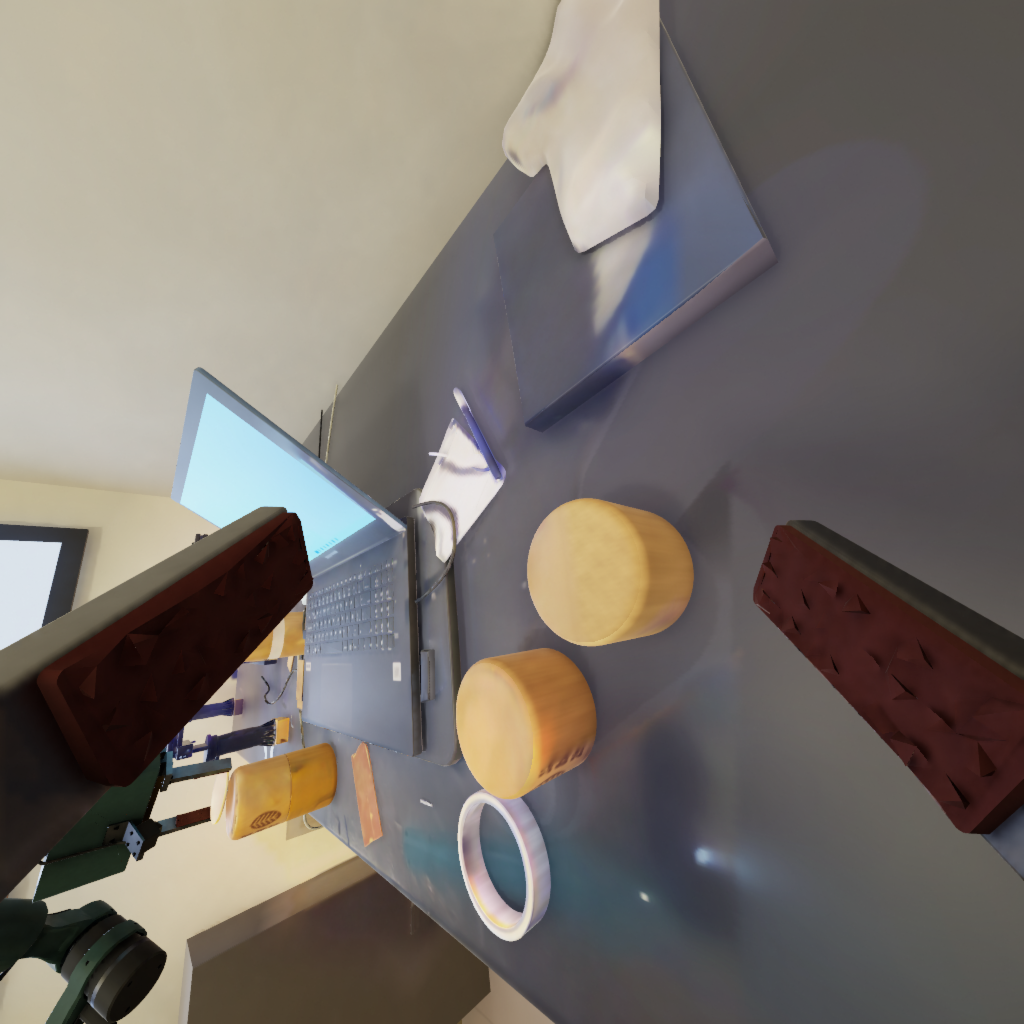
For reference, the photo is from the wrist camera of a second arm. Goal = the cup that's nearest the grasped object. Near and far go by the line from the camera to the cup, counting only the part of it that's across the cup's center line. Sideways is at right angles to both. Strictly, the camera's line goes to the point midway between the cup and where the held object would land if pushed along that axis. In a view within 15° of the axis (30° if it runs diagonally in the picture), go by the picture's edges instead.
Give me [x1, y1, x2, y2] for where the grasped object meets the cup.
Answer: [140, 680, 330, 870]
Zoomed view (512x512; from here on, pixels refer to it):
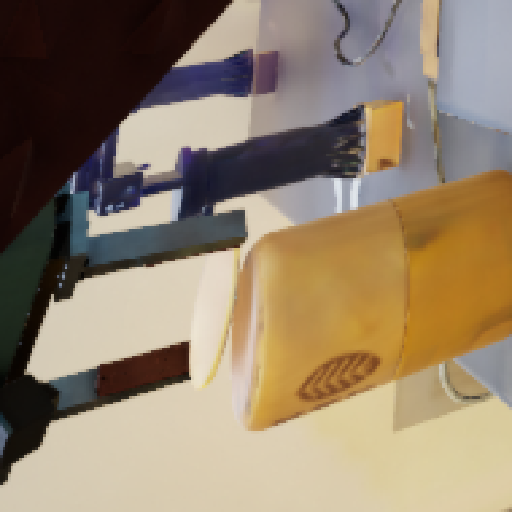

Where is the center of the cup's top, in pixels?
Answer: (242, 335)

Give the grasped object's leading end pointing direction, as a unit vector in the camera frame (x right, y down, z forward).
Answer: [0.71, 0.23, 0.67]

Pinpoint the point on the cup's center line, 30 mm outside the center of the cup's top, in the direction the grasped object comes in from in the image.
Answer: (167, 360)

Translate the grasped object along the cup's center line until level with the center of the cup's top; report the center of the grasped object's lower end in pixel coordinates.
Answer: (239, 294)

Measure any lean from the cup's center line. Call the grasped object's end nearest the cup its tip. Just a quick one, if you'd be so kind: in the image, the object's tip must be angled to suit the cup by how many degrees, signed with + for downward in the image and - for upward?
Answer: -5.2°

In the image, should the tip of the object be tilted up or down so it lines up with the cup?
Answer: up

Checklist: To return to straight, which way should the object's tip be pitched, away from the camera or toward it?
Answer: The tip should be pitched 4.0° toward the camera.

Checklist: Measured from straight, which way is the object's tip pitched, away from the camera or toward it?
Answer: The tip is pitched 4.0° away from the camera.

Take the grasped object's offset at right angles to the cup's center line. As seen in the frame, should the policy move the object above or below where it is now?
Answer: Below

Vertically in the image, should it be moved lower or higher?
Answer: Lower

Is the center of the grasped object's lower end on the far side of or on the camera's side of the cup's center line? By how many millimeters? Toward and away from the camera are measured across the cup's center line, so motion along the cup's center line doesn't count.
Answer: Hard to tell from this view: probably between 10.0 mm to the far side and 40.0 mm to the far side. A closer look or another angle would help.
